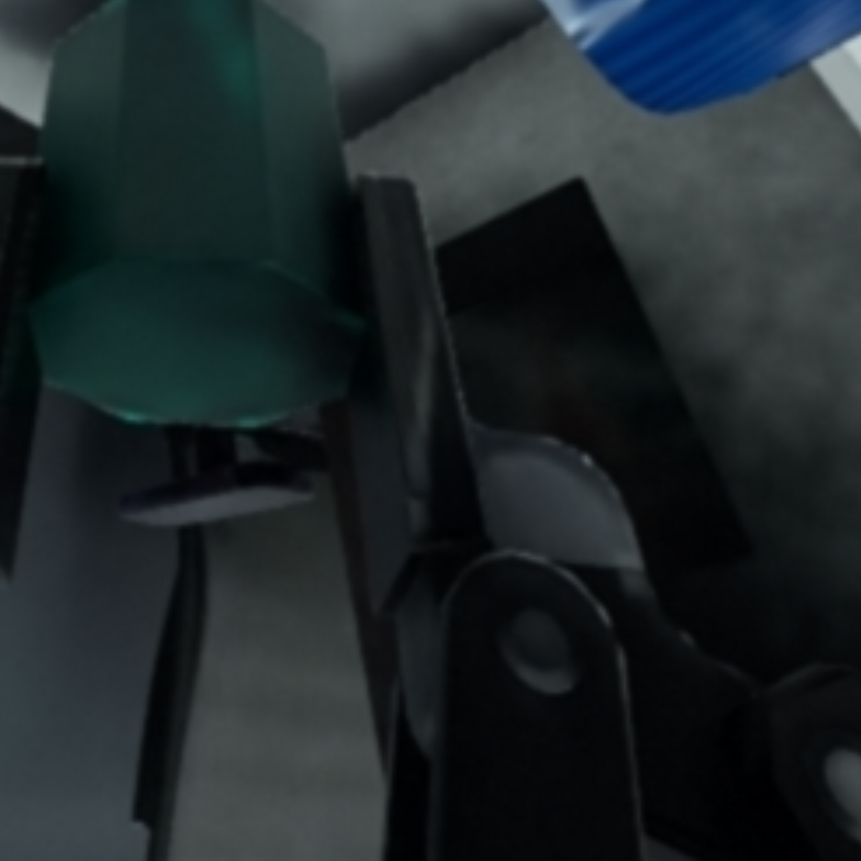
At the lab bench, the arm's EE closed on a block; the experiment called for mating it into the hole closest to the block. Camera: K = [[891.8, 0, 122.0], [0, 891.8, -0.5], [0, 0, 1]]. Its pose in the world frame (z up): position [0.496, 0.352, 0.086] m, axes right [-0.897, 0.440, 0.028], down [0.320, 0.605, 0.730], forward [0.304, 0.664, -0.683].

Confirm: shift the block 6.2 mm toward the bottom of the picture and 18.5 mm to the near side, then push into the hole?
Not yet. Swing the block's tail end 7° toward the bottom of the picture, pivoting on its leading end. Then make that move, and guide it straight in.
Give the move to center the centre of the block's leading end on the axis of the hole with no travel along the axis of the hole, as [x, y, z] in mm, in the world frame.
[-10.4, -5.0, 15.7]
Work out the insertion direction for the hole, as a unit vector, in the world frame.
[-0.44, 0.90, 0.00]
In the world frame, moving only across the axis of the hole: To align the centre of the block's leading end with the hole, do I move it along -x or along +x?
-x
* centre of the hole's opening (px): x=504, y=391
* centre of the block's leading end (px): x=286, y=260
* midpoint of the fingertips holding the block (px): x=193, y=202
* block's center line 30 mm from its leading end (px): x=121, y=162
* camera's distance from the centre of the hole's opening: 13.3 cm
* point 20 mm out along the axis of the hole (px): x=403, y=357
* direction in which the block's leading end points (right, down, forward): [0.74, 0.52, 0.43]
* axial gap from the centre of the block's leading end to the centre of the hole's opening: 24.2 mm
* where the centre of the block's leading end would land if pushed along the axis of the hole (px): x=403, y=305
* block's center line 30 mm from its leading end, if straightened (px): x=108, y=192
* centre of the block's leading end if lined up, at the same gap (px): x=380, y=349
